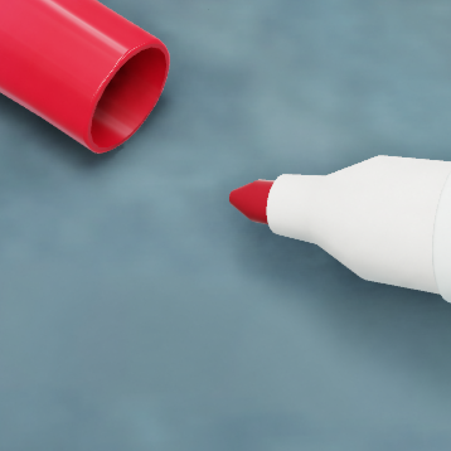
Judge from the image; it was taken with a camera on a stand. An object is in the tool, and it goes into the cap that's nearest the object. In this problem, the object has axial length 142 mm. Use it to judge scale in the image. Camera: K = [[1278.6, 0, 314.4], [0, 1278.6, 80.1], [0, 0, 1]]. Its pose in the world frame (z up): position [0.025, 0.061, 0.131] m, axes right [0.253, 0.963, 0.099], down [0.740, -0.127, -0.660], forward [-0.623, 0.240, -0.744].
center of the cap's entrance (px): (129, 97)
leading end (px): (232, 197)
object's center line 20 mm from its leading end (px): (402, 221)
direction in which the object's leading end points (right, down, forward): [-0.89, -0.08, 0.45]
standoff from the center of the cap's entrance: 19.0 mm
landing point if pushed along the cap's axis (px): (99, 111)

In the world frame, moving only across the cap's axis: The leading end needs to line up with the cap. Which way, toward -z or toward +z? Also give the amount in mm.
-z, 2.2 mm

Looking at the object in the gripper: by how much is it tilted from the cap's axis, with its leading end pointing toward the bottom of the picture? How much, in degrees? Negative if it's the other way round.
21

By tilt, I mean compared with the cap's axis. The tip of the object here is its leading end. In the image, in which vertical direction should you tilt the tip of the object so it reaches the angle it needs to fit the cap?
Up

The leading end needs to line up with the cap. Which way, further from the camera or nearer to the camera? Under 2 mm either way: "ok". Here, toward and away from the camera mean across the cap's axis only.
further

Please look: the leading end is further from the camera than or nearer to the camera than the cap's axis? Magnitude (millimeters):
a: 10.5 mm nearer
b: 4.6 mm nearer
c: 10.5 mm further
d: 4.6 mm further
b

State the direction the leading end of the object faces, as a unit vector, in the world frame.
[-0.57, -0.74, -0.37]

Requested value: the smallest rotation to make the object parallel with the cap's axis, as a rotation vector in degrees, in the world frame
[-14, 17, -12]

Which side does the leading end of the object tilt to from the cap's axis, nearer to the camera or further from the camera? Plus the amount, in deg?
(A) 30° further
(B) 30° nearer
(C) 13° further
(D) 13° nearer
C

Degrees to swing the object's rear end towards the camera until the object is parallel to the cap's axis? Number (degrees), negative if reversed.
-13

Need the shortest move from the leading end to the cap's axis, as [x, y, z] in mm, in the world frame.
[-3.3, 3.9, -2.2]

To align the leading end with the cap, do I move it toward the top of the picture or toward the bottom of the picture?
up

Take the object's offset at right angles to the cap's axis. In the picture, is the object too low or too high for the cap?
It's too low in the picture.
